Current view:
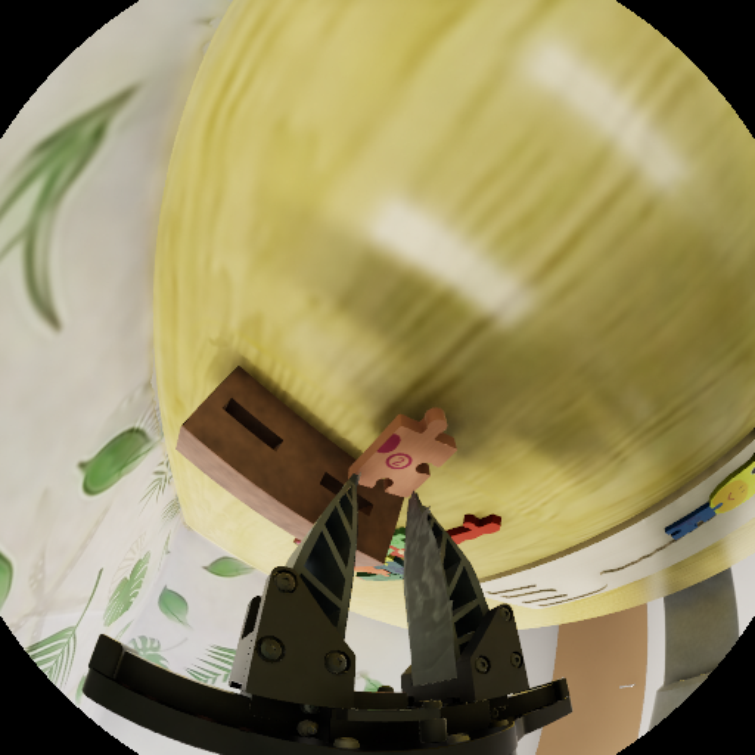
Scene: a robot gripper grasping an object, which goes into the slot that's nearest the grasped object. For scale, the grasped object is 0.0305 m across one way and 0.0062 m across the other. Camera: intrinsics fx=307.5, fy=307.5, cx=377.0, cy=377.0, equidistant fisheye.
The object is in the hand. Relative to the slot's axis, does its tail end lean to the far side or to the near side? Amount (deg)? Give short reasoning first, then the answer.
Leading end at (378, 484)
30 mm back along its center line: (419, 446)
If it were straight, that would be at (427, 463)
The difference has a component of 1.6 px to the far side
At about 1.64 px/mm, that's 1.6 / 1.64 = 1.0 mm
Its tail end leans asin(1.0 / 30) = 2° that way, so its leading end points to the near side
Final answer: Far side, 2 degrees
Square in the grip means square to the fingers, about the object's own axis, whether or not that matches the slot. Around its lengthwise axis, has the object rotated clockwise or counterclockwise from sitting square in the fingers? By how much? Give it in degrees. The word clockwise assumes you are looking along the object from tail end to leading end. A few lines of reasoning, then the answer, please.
Across its leading end, its midline runs from (347, 474) to (406, 492)
Square in the fingers, that would run from (348, 471) to (406, 495)
So it's rolled about 7° counterclockwise
Final answer: Counterclockwise, 7 degrees
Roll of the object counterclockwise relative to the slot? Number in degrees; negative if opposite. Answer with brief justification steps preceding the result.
Across its leading end, its midline runs from (347, 474) to (406, 492)
Matched to the slot, that would run from (349, 468) to (406, 499)
So it's rolled about 14° counterclockwise
Final answer: 14
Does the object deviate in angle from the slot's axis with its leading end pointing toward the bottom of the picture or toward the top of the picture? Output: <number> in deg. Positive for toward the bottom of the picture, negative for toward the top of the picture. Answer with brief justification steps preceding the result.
Leading end at (378, 484)
30 mm back along its center line: (419, 446)
If it were straight, that would be at (427, 463)
The difference has a component of 19.1 px toward the top of the picture
At about 2.59 px/mm, that's 19.1 / 2.59 = 7.4 mm
Its tail end leans asin(7.4 / 30) = 14° that way, so its leading end points toward the bottom of the picture
Final answer: 14
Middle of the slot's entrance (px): (347, 495)
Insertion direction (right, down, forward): [-0.61, 0.49, 0.62]
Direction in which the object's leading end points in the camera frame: [-0.52, 0.69, 0.50]
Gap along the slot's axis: 24.1 mm
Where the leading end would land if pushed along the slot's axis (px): (348, 495)
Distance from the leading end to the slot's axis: 0.7 mm
